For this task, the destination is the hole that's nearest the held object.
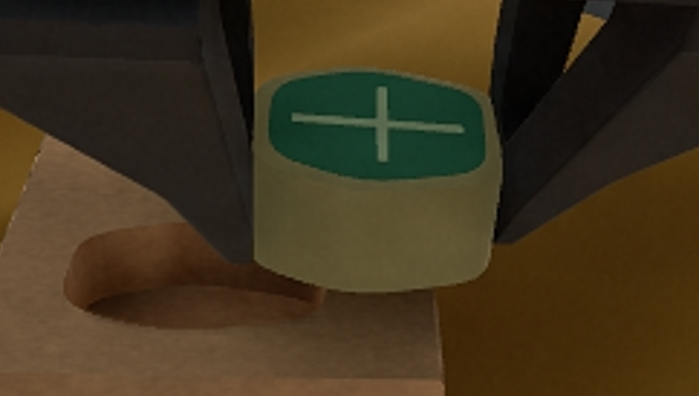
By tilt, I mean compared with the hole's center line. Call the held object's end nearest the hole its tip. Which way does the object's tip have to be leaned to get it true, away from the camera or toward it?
Toward
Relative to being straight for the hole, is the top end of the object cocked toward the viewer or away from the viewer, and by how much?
Toward the viewer, 11.7°
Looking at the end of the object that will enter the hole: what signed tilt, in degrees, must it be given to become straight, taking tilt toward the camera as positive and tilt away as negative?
11.7°
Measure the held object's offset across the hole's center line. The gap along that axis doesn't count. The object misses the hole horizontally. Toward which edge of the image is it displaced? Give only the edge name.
right
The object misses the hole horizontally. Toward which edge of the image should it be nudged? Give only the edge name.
left
